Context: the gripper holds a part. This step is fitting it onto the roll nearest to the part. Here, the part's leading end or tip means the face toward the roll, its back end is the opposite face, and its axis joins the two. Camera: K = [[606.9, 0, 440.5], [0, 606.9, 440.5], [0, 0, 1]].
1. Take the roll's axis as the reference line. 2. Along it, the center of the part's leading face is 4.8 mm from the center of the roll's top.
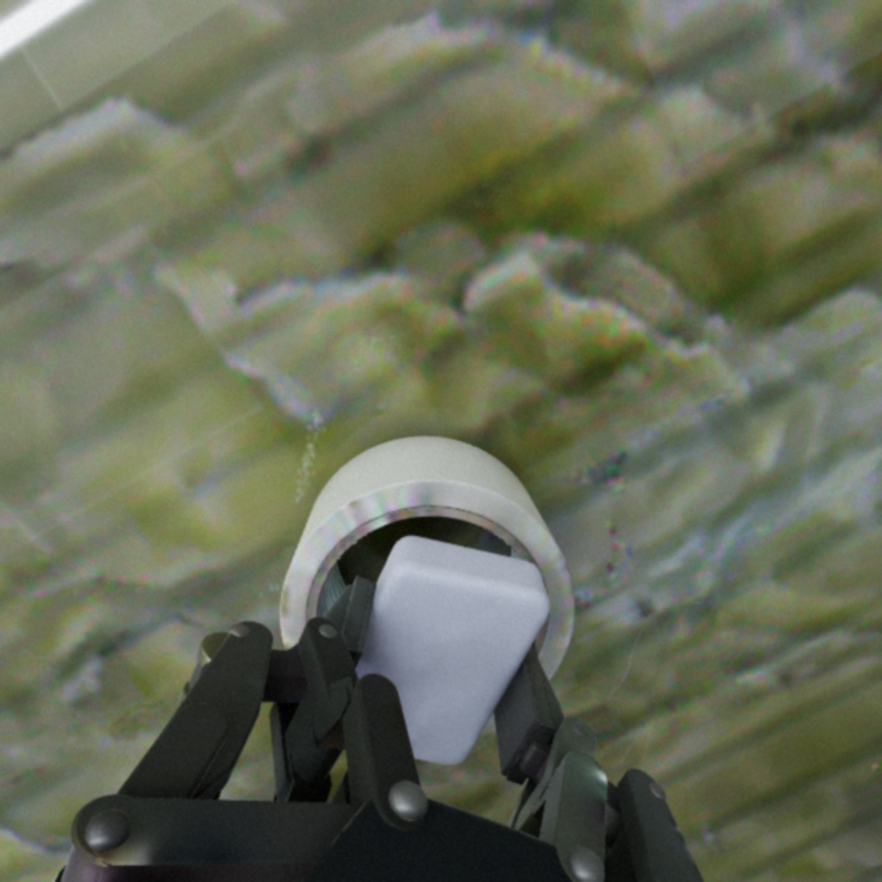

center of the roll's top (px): (429, 620)
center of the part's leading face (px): (432, 629)
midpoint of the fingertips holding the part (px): (435, 627)
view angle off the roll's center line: 32°
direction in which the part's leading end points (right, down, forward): [0.00, -0.27, 0.96]
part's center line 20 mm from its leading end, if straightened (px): (435, 667)
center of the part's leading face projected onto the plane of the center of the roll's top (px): (431, 621)
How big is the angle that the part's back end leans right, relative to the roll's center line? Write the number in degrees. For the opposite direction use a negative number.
-3
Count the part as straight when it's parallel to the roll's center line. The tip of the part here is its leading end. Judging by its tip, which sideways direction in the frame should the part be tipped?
Left
